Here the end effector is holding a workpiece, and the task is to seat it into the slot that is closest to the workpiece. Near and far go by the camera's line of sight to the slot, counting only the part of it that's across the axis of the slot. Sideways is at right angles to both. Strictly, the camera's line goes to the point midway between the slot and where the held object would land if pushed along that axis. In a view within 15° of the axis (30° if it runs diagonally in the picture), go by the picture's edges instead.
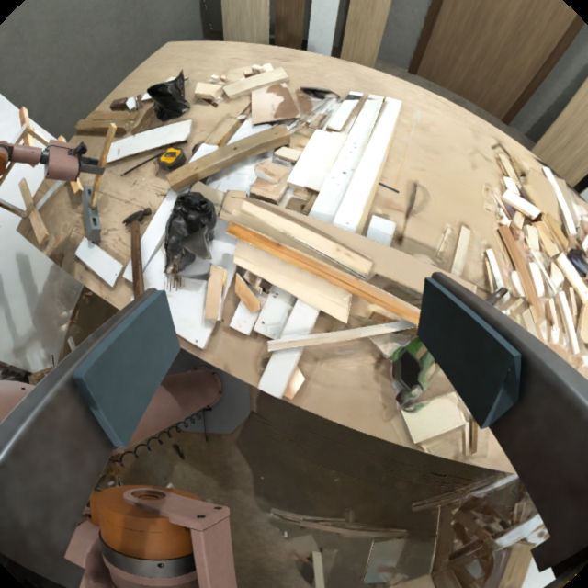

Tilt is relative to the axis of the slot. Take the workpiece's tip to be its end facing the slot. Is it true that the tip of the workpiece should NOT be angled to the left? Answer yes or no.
no

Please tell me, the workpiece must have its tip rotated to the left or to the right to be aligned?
To the left.

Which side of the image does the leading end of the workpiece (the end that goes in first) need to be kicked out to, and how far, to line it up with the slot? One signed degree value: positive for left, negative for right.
8°
